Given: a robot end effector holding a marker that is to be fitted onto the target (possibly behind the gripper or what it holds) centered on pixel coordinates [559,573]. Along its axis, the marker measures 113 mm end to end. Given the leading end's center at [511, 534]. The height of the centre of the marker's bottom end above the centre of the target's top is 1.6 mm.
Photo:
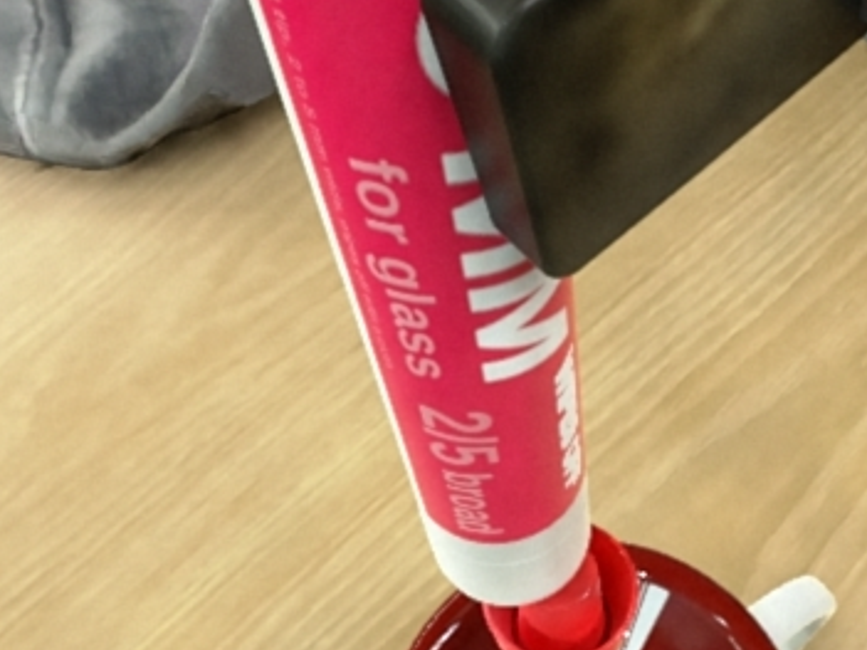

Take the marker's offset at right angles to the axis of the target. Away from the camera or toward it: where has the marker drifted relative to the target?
Away from it
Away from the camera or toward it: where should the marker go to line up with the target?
Toward it
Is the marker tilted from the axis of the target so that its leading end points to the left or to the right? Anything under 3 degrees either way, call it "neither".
neither
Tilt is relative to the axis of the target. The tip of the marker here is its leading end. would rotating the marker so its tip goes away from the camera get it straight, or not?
yes
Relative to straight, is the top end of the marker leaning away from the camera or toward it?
It leans 3 degrees away from the camera.
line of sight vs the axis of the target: 20 degrees
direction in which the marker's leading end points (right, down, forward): [0.04, 0.48, 0.88]
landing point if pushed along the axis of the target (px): [512, 539]
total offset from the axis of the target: 7 mm
